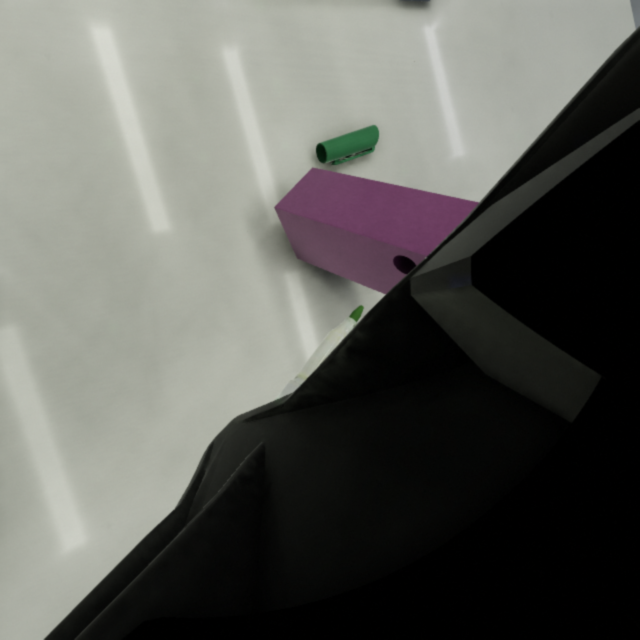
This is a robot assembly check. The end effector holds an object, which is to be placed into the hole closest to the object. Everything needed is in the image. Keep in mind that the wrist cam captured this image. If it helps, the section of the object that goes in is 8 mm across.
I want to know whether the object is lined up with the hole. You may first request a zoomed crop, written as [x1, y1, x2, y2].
[300, 220, 480, 400]
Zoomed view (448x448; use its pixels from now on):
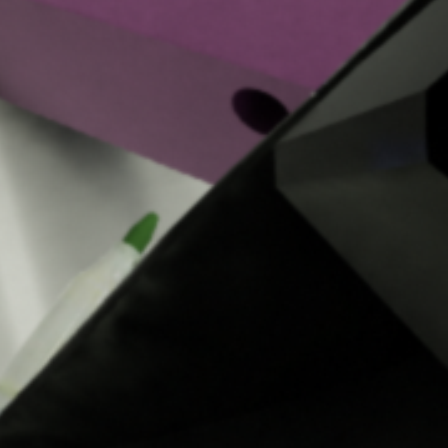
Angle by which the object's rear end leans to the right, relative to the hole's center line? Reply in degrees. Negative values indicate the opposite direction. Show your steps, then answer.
Leading end at [155, 214]
20 mm back along its center line: [77, 323]
If it were straight, that would be at [74, 325]
The difference has a component of 1.2 px to the right
At about 7.55 px/mm, that's 1.2 / 7.55 = 0.2 mm
Its rear end leans asin(0.2 / 20) = 1° that way, so its leading end points to the left
So: 1
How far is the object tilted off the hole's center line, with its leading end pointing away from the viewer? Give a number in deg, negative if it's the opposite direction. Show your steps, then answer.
If it were straight, the object would be seen about 66° from end-on
It's seen about 61° from end-on
Its rear end leans 66 - 61 = 5° toward the viewer, so its leading end points away from the viewer
So: 5
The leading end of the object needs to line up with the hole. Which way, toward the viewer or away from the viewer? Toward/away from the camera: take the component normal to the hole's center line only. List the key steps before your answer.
Leading end at [155, 214], hole at [261, 113]
Gap along the axis ≈ 27.2 mm
Pushed straight in, it lands at [251, 81]
Its miss has a component of 20.5 px toward the viewer
Scale that way ≈ 3.87 px/mm
Offset = 20.5 / 3.87 = 5.3 mm
So: Away
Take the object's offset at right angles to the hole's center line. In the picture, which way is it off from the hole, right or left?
left
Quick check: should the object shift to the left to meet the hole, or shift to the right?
It should shift to the right.
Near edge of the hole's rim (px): [273, 96]
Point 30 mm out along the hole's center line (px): [159, 256]
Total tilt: 4 degrees
